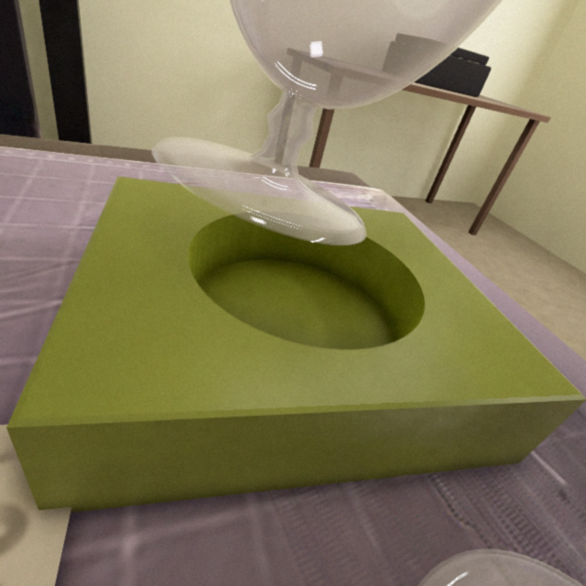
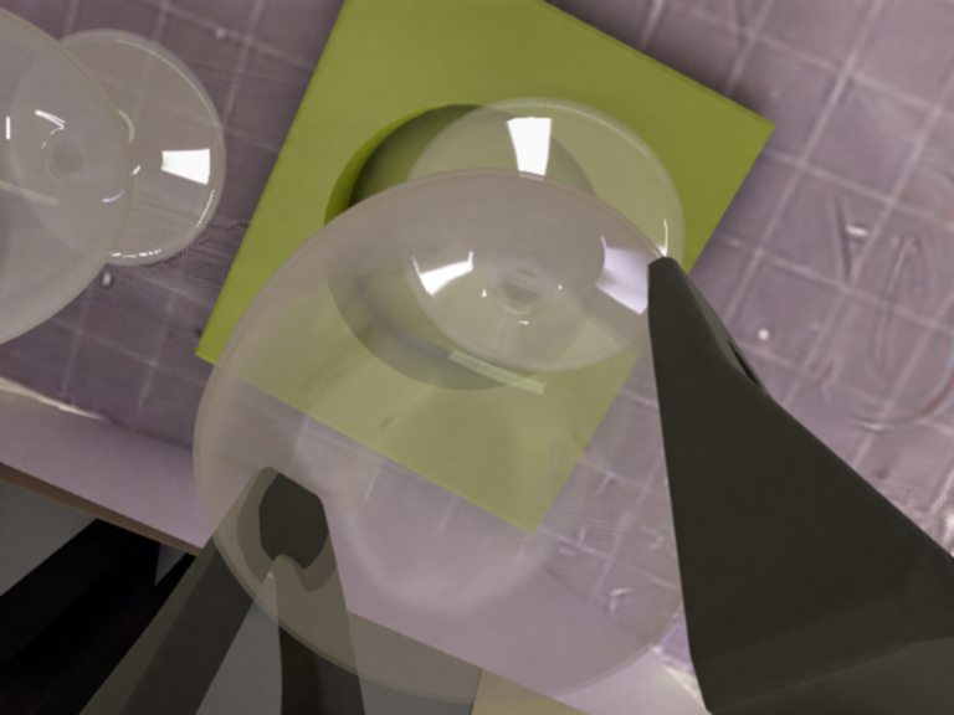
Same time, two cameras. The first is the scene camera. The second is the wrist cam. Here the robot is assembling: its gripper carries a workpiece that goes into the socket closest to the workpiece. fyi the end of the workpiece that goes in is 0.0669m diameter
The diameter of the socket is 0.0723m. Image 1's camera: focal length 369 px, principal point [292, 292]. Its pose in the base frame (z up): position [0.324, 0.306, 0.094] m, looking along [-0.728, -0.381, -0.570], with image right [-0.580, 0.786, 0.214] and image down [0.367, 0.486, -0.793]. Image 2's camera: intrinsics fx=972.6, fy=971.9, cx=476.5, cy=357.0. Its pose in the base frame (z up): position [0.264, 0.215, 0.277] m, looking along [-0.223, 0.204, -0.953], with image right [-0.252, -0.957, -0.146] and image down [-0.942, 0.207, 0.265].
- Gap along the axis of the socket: 15.7 mm
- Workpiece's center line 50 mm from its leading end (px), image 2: [505, 334]
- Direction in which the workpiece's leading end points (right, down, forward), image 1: [-0.38, 0.81, 0.46]
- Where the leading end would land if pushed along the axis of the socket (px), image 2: [543, 232]
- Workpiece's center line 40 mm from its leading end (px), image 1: [320, 43]
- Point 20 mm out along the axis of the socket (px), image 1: [327, 203]
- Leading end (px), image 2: [537, 241]
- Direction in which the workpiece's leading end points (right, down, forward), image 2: [0.17, -0.45, 0.88]
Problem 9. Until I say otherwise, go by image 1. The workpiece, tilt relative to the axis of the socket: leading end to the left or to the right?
Left
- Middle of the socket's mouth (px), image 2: [461, 252]
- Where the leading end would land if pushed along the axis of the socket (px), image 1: [258, 235]
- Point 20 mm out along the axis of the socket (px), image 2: [447, 266]
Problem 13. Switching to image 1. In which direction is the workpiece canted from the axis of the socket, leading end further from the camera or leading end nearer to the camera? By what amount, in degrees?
Nearer, 7 deg
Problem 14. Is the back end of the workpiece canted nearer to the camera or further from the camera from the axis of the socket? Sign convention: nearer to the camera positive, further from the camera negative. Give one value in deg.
-7
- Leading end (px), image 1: [266, 189]
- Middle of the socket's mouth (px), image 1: [310, 264]
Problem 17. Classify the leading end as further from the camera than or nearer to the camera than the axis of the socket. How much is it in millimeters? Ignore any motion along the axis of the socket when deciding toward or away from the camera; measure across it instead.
Further, 10.8 mm
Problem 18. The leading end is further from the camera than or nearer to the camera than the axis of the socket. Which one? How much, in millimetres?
Further, 10.8 mm
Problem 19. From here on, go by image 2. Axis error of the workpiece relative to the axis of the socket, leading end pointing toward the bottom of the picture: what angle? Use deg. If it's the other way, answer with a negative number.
-11
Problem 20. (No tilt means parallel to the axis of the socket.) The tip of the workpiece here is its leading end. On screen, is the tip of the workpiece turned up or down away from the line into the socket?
up
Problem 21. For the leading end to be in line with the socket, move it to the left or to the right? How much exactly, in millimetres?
Left, 20.4 mm
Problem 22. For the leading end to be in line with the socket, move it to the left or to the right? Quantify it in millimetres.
Left, 20.4 mm
